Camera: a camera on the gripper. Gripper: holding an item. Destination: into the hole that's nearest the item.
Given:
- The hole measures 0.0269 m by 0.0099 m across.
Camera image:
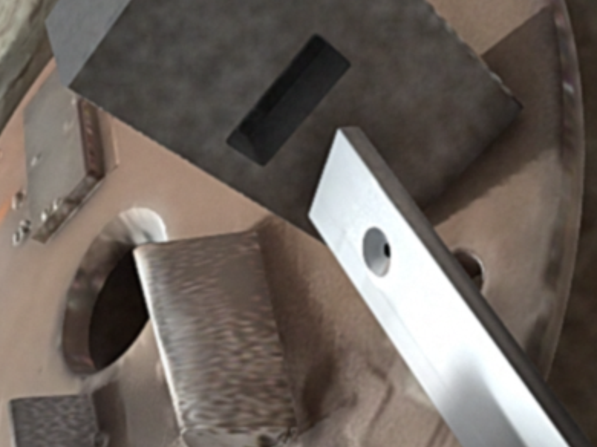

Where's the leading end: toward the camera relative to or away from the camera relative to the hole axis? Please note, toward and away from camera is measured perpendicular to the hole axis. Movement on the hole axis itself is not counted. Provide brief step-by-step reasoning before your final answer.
Leading end at (331, 172), hole at (288, 103)
Gap along the axis ≈ 12.4 mm
Pushed straight in, it lands at (312, 137)
Its miss has a component of 41.7 px away from the camera
Scale that way ≈ 4.59 px/mm
Offset = 41.7 / 4.59 = 9.1 mm
Final answer: Away

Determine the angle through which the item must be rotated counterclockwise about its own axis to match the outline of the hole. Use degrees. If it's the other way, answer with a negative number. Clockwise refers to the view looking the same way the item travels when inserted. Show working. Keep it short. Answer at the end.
Across its leading end, its midline runs from (321, 173) to (342, 171)
Matched to the hole, that would run from (324, 168) to (338, 176)
So it's rolled about 30° counterclockwise
Final answer: -30

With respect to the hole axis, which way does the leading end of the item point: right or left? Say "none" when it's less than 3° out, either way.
Left

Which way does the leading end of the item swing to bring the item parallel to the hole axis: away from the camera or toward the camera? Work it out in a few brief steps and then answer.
If it were straight, the item would be seen about 38° from end-on
It's seen about 52° from end-on
Its rear end leans 52 - 38 = 14° away from the camera, so its leading end points toward the camera
Final answer: Away

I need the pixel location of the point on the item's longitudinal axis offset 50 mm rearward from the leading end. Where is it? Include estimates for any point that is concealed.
(471, 372)

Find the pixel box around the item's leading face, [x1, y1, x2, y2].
[307, 124, 358, 215]

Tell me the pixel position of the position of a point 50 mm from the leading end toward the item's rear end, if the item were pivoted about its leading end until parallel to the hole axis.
(433, 350)

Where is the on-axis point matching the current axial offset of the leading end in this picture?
(307, 138)
